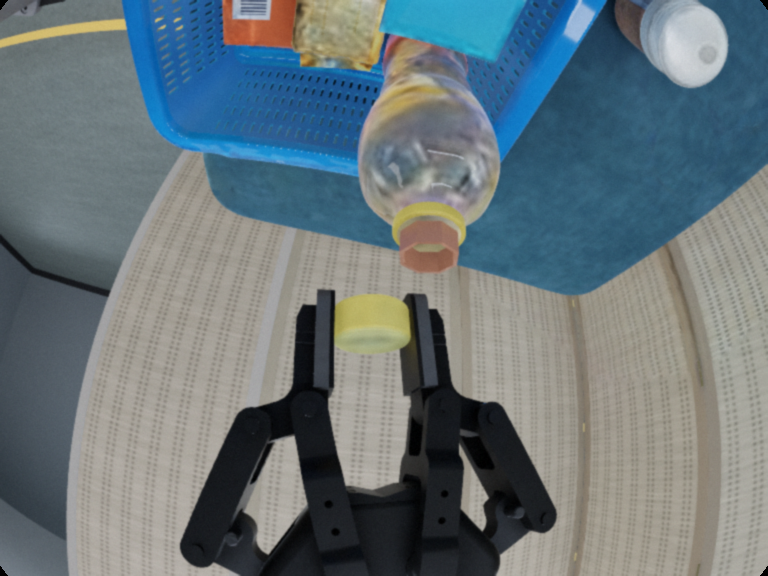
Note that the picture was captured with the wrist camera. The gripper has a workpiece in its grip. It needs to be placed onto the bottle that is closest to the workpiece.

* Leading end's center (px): (370, 310)
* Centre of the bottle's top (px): (429, 258)
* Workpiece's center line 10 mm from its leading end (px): (371, 334)
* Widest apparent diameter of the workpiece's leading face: 75 px
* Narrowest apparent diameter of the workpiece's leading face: 32 px
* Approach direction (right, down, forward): [0.08, -0.89, 0.46]
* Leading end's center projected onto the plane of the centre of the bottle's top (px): (374, 269)
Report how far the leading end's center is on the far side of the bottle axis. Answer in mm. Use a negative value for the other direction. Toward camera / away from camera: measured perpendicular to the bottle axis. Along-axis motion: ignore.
11
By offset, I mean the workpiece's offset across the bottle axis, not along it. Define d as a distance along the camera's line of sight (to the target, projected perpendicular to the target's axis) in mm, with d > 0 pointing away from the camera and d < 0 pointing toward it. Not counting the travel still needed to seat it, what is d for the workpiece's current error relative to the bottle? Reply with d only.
11
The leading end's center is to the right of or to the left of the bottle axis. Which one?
Left
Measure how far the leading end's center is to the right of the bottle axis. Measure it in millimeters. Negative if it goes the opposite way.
-21
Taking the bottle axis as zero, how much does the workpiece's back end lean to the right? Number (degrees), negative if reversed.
6.7
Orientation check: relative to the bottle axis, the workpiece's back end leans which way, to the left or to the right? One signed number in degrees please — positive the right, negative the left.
6.7
